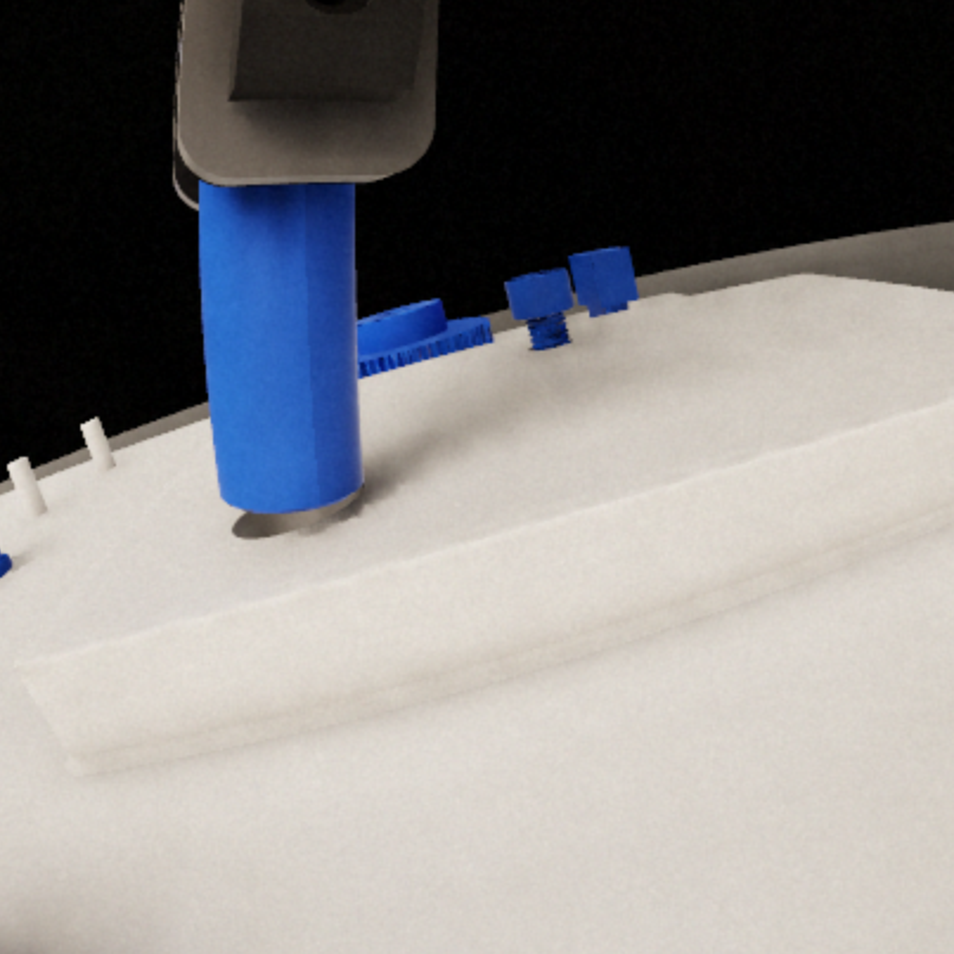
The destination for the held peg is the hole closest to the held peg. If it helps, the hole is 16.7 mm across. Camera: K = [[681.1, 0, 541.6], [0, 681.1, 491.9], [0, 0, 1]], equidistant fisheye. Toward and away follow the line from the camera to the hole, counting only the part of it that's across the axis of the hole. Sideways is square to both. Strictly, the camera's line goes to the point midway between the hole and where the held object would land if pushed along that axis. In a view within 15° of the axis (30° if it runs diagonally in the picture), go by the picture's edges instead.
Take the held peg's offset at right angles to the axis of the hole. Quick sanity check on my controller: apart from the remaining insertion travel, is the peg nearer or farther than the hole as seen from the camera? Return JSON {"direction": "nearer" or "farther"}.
{"direction": "nearer"}

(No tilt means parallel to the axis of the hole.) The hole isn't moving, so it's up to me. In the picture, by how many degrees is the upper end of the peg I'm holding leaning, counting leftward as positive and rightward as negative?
-13.5°
